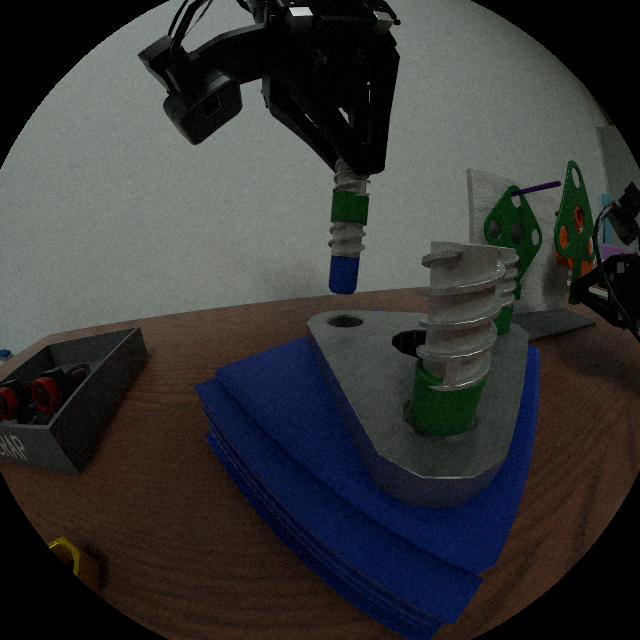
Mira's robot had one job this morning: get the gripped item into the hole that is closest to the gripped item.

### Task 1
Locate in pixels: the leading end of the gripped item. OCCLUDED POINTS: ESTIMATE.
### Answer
[341, 292]

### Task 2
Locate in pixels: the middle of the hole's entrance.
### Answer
[346, 320]

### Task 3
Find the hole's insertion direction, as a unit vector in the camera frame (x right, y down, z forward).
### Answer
[0.05, 0.95, 0.32]

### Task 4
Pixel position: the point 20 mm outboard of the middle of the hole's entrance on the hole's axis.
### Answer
[345, 287]

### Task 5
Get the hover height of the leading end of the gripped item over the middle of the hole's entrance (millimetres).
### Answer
18

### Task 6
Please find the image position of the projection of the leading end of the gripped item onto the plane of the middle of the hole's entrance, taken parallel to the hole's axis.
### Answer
[342, 322]

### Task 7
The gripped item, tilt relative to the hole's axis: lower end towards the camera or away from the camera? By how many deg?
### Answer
2° towards

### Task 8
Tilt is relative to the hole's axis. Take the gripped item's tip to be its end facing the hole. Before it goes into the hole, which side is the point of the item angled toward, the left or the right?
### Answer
It's angled toward the left.

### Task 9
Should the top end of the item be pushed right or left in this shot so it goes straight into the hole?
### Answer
Left.

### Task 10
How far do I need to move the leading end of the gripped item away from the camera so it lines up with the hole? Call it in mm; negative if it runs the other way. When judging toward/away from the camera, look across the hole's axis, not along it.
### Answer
3

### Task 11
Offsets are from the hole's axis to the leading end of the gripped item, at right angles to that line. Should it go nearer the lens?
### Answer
No

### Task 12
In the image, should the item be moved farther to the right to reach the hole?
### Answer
Yes

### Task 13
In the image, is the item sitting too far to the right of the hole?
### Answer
No
